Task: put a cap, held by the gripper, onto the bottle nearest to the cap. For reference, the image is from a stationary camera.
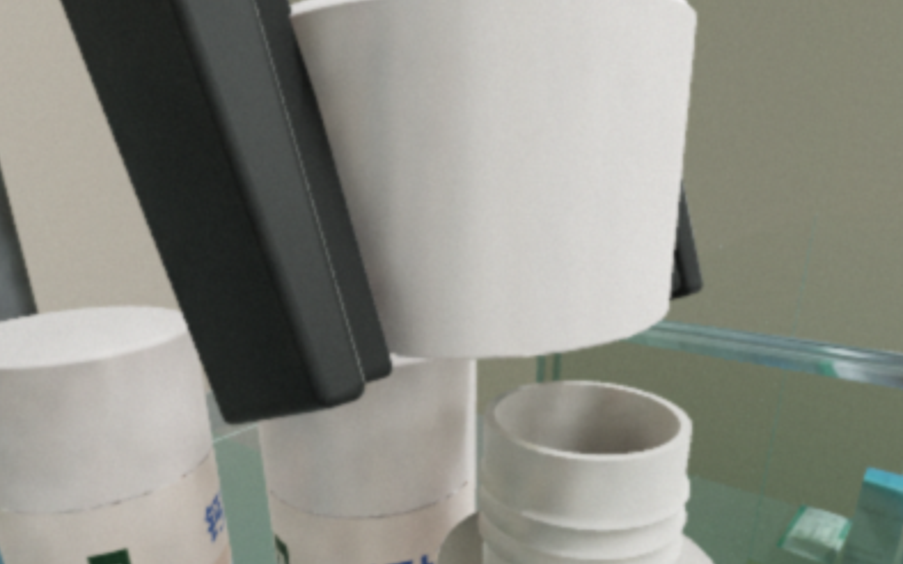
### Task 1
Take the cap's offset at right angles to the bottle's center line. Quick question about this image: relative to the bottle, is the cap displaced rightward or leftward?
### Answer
It's displaced leftward.
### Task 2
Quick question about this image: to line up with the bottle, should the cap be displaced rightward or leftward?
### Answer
It should be displaced rightward.
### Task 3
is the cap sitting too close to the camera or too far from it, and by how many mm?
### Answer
too close to the camera, 8 mm
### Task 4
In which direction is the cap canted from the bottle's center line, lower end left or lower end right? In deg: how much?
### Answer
Right, 1.4°
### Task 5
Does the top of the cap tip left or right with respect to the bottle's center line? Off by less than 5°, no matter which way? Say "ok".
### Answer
ok
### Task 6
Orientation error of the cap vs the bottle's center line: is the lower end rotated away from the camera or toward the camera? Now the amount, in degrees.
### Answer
Away, 1.0°
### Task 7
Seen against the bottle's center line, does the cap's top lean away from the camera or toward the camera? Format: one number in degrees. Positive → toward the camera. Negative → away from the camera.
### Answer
1.0
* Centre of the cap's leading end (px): (476, 303)
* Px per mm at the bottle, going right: 7.9
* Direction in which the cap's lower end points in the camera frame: [0.04, 0.93, 0.37]
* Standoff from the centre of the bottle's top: 16 mm
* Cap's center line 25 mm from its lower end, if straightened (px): (477, 48)
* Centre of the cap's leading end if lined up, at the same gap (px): (594, 291)
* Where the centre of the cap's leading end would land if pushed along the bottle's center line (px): (476, 433)
